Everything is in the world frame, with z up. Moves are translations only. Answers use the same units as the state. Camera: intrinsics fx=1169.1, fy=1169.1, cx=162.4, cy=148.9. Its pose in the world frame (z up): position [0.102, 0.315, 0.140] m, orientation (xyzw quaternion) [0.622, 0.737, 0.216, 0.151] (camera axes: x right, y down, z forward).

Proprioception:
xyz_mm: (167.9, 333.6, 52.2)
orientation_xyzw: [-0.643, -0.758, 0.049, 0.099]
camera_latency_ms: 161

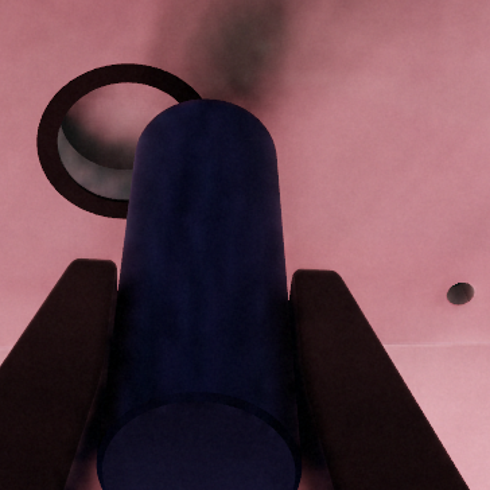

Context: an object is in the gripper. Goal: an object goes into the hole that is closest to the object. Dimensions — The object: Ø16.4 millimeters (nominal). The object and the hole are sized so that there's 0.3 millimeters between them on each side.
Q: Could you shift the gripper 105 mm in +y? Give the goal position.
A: (167.9, 438.6, 52.2)
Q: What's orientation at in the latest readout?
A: [-0.643, -0.758, 0.049, 0.099]
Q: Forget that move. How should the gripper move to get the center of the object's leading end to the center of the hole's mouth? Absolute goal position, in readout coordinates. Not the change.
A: (172.7, 325.4, 42.7)
